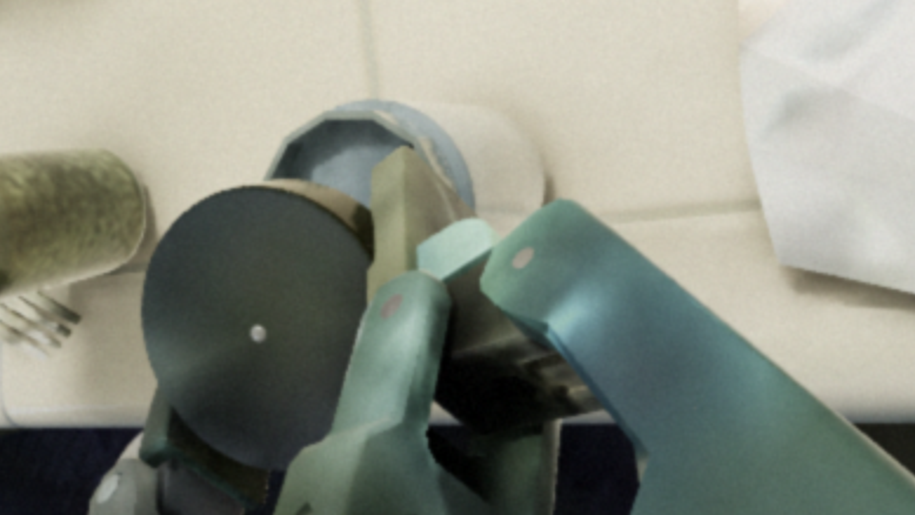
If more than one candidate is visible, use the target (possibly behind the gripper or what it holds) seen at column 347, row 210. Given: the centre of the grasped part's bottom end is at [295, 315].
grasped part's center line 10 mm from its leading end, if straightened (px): [266, 327]
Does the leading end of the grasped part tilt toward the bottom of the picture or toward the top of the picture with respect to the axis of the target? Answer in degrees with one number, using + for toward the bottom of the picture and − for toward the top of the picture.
-2
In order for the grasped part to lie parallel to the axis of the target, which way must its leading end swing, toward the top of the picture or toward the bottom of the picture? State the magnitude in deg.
down, 2°
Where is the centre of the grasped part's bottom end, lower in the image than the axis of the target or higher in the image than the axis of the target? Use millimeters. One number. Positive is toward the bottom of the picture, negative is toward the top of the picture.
14.6
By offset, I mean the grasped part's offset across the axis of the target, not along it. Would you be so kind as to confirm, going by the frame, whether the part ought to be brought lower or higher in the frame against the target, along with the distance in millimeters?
Higher, 14.6 mm
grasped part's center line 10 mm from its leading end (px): [266, 330]
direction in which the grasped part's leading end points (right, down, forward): [0.42, -0.17, 0.89]
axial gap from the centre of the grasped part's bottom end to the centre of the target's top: 28.6 mm
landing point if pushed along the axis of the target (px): [363, 286]
